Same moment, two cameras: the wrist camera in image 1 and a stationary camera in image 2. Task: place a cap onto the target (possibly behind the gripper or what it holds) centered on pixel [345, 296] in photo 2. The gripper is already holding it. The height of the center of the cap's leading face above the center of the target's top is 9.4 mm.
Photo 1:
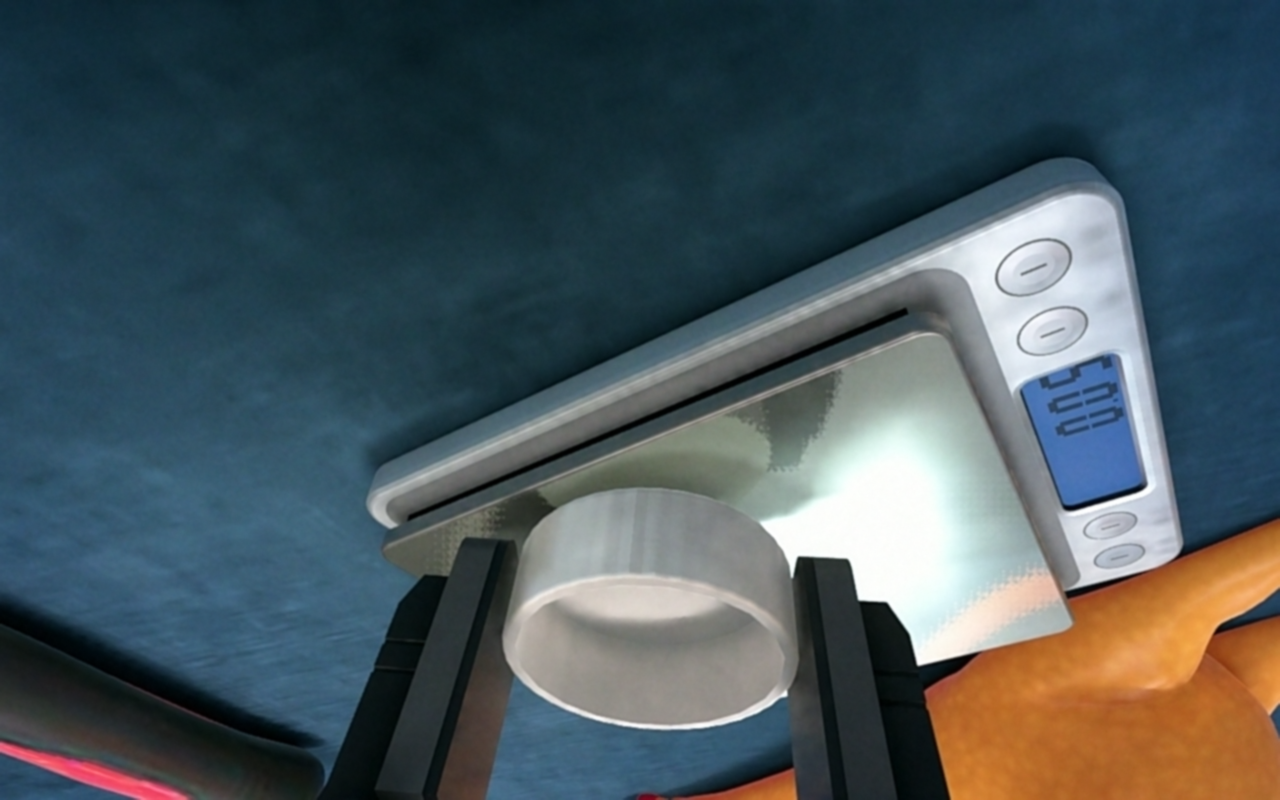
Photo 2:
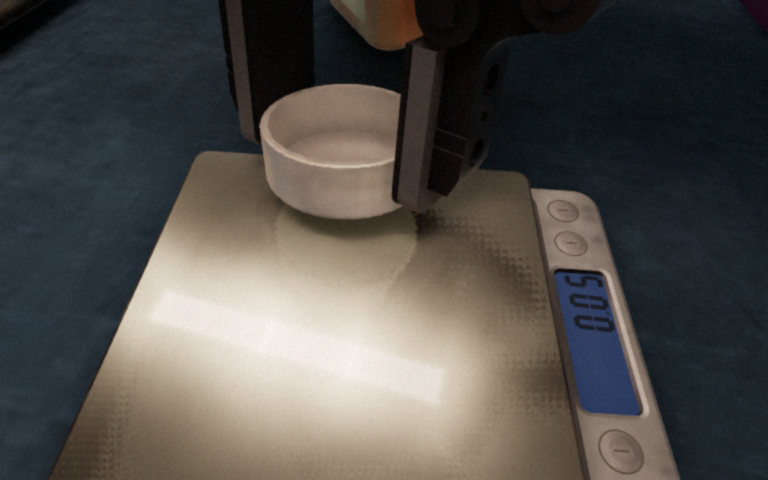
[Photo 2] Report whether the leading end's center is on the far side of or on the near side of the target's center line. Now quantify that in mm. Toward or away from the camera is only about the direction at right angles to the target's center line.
32.1 mm to the far side

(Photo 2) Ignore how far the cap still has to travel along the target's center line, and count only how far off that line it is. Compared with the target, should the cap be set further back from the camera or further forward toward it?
Further forward

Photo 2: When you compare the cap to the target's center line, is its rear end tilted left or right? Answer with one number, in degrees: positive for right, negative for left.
0

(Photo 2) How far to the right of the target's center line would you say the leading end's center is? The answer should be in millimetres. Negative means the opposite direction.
+0.9

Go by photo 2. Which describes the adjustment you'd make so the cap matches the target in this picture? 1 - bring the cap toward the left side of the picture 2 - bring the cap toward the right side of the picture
1

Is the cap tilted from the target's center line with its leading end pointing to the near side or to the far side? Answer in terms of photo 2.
Near side

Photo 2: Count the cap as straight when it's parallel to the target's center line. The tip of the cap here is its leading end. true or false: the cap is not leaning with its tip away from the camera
true
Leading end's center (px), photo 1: [655, 569]
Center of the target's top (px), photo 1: [755, 594]
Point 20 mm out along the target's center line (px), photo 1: [768, 701]
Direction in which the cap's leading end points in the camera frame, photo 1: [0.07, -0.67, 0.74]
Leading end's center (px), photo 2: [346, 174]
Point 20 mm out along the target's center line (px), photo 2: [343, 239]
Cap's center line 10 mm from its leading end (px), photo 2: [345, 140]
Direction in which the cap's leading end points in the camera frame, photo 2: [-0.03, 0.75, 0.66]
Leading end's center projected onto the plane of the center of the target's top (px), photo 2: [346, 200]
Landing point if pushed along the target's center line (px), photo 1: [653, 517]

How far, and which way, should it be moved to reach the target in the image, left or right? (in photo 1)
16.4 mm right
